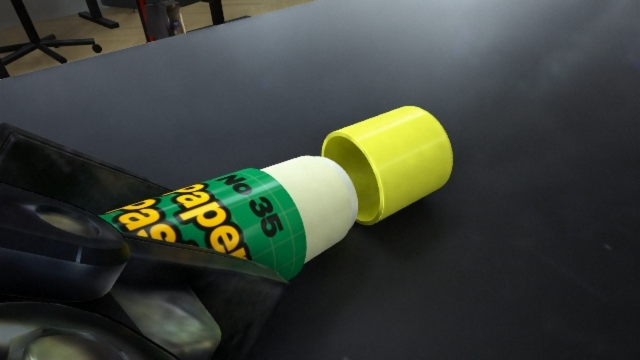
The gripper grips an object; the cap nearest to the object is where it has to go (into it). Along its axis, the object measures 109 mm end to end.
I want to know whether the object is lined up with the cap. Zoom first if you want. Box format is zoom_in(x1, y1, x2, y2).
zoom_in(140, 70, 430, 360)
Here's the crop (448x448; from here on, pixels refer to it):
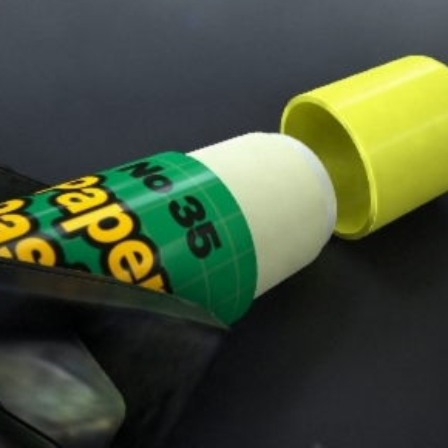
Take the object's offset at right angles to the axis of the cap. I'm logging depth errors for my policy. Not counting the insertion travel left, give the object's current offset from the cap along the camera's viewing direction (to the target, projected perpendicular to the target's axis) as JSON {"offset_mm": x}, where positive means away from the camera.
{"offset_mm": 2.3}
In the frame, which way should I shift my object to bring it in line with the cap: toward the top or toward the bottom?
top
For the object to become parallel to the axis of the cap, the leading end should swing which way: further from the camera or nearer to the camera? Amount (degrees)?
20° nearer
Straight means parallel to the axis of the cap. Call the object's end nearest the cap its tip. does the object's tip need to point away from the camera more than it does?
no
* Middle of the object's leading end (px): [285, 194]
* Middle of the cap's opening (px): [323, 169]
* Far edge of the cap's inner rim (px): [294, 182]
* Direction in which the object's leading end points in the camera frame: [0.64, -0.27, 0.72]
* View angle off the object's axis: 45°
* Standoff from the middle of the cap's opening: 8.6 mm
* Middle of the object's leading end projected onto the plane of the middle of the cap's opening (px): [321, 178]
